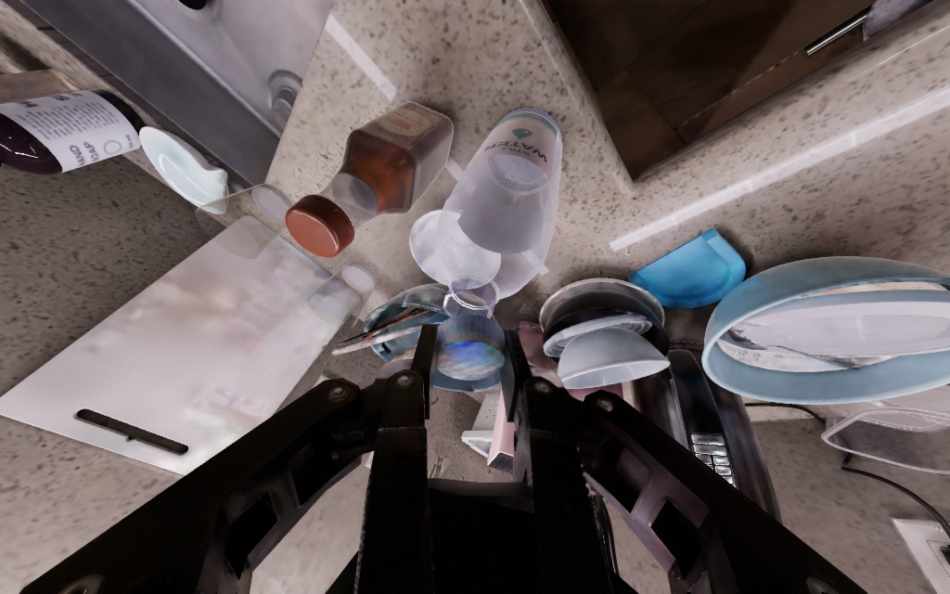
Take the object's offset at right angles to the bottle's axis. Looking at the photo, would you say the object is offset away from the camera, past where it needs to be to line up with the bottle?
No
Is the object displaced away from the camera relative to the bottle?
No
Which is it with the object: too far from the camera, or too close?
Too close to the camera, 2.9 mm.
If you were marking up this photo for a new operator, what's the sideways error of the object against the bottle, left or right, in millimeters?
Right, 5.6 mm
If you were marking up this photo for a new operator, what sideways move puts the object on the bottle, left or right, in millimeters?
Left, 5.6 mm
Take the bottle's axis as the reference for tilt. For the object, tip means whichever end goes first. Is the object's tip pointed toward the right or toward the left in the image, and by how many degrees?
Toward the left, 13°
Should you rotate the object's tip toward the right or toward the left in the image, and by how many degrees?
Toward the right, 13°
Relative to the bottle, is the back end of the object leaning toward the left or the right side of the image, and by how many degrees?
Toward the right side, 13 degrees
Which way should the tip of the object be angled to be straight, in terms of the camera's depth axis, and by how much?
Toward the camera, 5°
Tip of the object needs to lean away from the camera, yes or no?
No
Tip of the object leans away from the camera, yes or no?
Yes
